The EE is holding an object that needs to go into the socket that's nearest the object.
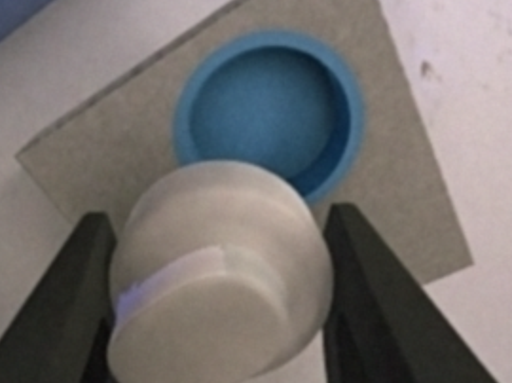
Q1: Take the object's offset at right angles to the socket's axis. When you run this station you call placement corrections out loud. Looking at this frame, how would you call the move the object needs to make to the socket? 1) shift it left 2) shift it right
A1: 2
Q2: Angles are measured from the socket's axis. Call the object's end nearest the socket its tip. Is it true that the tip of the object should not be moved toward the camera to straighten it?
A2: No
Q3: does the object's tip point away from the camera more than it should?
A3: yes
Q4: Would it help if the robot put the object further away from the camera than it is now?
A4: No
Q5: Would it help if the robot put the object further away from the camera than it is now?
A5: No
